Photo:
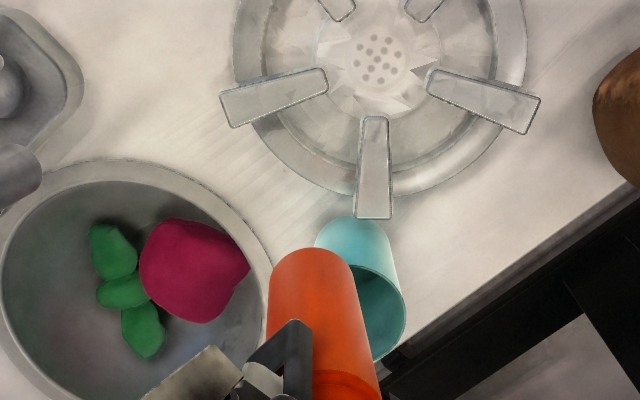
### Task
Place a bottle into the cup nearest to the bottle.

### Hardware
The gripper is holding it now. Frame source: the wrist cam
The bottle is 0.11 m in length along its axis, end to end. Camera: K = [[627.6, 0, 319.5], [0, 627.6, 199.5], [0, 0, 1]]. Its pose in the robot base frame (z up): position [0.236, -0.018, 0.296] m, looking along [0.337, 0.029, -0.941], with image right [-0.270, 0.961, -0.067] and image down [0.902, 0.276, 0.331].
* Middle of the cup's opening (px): (348, 316)
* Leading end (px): (311, 284)
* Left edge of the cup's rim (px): (294, 310)
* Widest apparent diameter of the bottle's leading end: 85 px
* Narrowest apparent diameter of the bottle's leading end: 76 px
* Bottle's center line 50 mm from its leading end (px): (317, 356)
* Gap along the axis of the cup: 6 mm
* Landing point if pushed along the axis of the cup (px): (312, 278)

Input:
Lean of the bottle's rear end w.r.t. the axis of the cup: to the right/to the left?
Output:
Right

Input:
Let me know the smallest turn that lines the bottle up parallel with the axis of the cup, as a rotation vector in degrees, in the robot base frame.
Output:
[7, 2, 0]

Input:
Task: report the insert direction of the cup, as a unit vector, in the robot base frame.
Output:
[0.00, 0.00, -1.00]

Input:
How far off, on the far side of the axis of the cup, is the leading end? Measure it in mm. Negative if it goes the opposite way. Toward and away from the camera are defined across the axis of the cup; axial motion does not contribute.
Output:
-16

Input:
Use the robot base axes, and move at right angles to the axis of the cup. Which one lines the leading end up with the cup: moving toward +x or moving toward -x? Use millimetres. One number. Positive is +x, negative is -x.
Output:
13

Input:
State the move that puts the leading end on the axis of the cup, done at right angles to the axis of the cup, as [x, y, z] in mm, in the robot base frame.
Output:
[12.5, 19.0, 0.0]

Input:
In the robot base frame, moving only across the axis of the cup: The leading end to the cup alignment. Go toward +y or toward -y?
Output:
+y

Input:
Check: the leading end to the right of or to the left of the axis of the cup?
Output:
Left

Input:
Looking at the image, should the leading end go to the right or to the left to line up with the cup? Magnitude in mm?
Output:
Right, 16 mm
